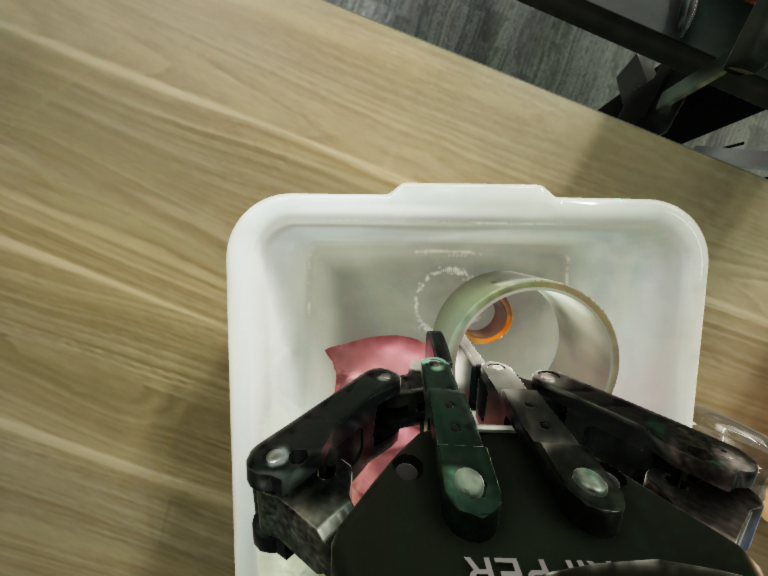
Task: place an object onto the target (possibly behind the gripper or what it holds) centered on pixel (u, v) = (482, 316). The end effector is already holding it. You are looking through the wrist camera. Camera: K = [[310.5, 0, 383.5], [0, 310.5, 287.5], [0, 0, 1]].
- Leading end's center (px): (499, 339)
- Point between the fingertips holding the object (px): (444, 349)
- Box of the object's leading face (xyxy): [432, 271, 566, 403]
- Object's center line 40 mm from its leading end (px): (527, 364)
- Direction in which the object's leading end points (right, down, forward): [0.01, -0.15, 0.99]
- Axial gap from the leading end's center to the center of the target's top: 48.6 mm
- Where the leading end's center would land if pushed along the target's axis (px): (476, 323)

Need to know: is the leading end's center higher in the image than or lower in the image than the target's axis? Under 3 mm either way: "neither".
Lower

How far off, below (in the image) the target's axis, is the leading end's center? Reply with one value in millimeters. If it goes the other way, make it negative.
+5.8

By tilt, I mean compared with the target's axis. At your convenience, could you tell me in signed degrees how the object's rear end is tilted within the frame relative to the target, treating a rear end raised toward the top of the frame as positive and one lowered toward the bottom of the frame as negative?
-3°

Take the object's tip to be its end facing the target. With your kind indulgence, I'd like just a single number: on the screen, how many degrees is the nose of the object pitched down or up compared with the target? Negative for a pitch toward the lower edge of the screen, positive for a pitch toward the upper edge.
+3°
